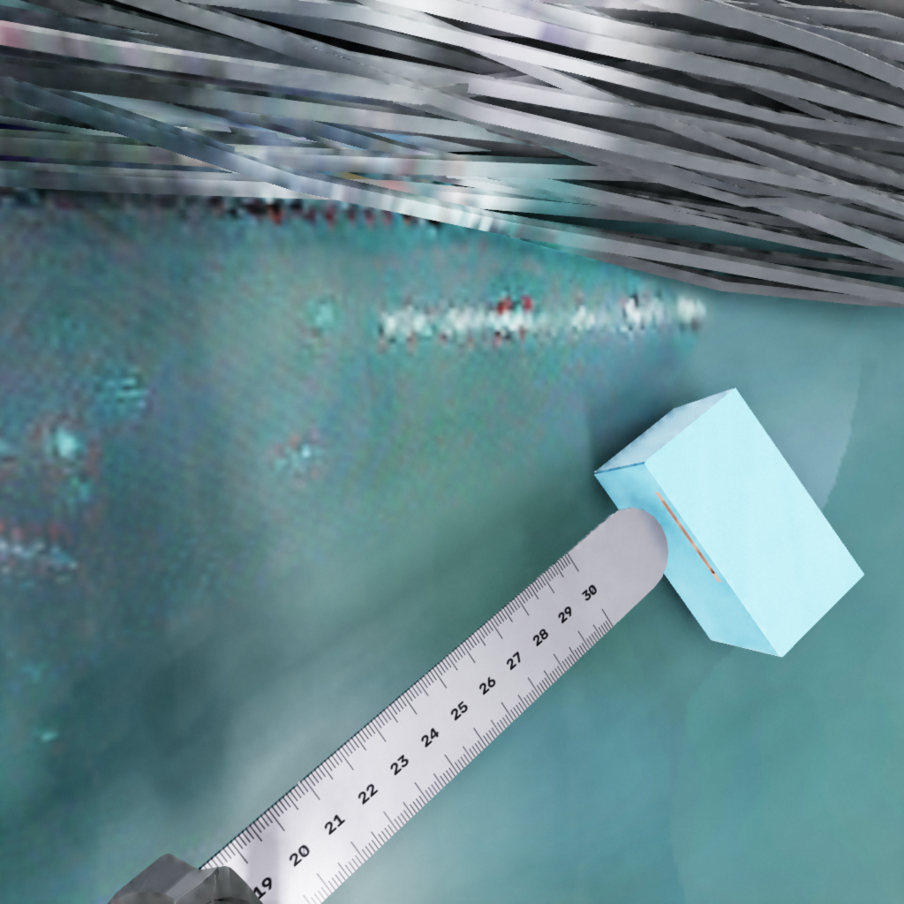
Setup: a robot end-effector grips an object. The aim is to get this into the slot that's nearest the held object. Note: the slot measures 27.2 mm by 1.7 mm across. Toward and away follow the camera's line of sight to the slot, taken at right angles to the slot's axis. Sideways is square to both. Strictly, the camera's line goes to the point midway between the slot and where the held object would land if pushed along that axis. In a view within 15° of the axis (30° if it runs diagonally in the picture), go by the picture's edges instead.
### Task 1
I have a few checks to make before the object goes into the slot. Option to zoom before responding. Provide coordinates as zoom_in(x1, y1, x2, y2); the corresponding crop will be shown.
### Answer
zoom_in(430, 400, 820, 790)
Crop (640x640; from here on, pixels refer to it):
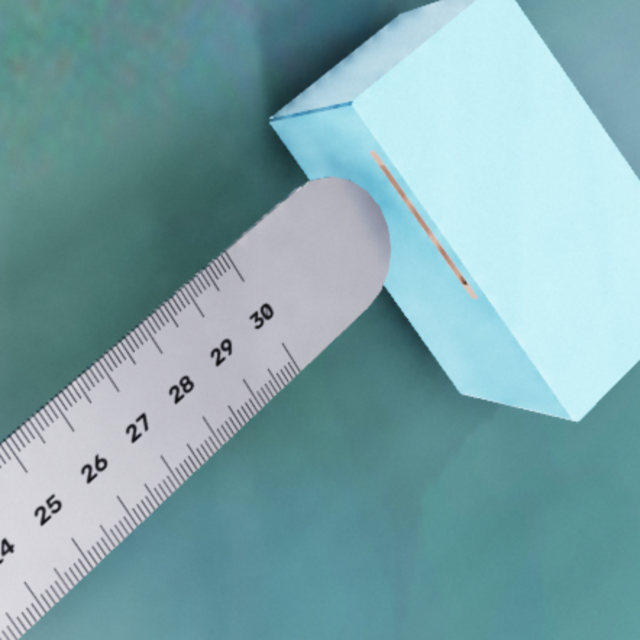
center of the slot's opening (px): (423, 225)
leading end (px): (378, 206)
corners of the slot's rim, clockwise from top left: (379, 165), (384, 165), (468, 284), (462, 284)
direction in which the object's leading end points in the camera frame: [0.76, -0.55, 0.35]
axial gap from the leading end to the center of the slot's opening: 3.1 mm
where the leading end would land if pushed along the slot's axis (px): (389, 196)

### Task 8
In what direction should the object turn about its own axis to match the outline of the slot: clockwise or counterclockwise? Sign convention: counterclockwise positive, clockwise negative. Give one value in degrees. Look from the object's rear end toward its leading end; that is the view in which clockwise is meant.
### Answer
7.1

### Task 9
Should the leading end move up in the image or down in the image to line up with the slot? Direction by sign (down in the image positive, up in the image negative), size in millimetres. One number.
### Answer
7.8

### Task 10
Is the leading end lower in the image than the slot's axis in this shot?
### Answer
no

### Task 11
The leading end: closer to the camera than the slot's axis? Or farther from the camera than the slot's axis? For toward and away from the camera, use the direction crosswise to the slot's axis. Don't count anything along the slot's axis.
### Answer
farther

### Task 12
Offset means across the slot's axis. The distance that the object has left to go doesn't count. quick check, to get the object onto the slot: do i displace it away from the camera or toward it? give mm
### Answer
toward the camera, 2.0 mm

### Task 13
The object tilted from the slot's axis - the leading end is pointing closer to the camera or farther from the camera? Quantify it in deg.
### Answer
farther, 5.1 deg

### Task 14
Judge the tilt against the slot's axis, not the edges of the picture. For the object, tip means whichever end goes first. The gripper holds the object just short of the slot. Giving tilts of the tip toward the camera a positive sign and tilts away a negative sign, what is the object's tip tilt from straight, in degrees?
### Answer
-5.1°
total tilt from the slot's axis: 5.2 deg
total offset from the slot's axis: 8.0 mm
